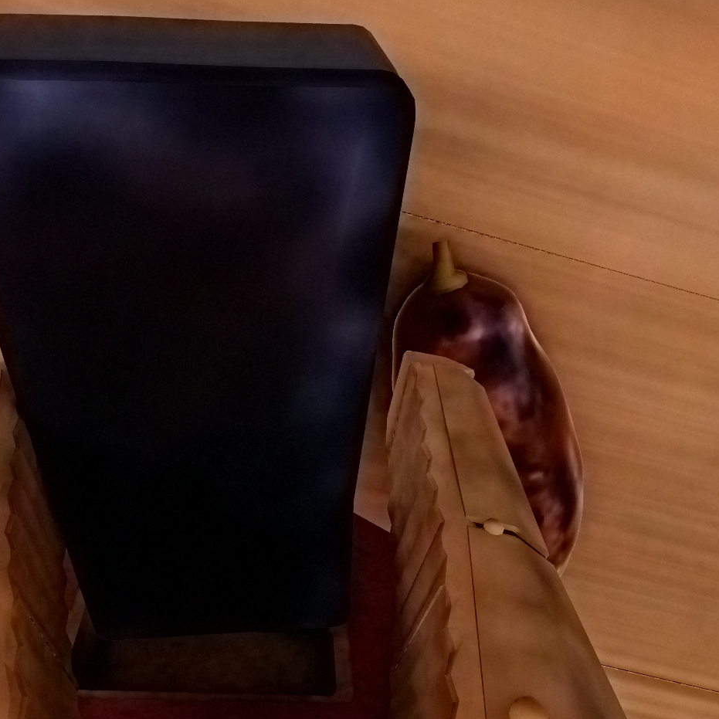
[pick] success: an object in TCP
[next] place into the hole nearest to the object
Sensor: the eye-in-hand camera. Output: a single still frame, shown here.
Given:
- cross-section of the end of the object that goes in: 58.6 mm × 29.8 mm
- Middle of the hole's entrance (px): (204, 630)
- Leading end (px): (222, 581)
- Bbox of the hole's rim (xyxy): [59, 576, 336, 695]
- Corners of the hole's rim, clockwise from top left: (94, 576), (329, 580), (336, 695), (59, 689)
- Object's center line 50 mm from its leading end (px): (212, 437)
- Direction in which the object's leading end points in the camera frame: [0.02, 0.77, 0.63]
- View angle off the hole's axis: 40 degrees
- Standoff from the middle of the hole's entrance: 10 mm
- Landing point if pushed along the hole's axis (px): (224, 608)
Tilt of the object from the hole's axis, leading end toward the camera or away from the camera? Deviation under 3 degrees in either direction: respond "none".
Away
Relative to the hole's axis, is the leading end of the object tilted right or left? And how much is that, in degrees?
0 degrees
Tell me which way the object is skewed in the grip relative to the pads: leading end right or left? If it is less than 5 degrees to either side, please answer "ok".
ok
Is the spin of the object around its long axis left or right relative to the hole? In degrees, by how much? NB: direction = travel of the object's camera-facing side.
Right, 6 degrees
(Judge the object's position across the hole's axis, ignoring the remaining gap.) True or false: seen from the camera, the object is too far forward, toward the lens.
False
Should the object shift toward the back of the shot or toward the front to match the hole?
Toward the front
